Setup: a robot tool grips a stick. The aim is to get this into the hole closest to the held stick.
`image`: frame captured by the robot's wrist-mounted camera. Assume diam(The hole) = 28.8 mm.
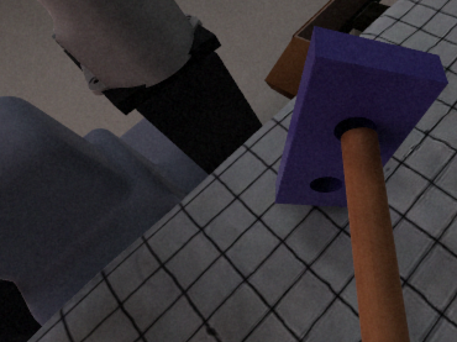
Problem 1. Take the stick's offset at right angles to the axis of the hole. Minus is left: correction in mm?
-2 mm
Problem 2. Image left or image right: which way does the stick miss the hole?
Image right
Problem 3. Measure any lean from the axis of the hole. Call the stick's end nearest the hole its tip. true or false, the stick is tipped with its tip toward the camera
true
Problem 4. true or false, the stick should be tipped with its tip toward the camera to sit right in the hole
false
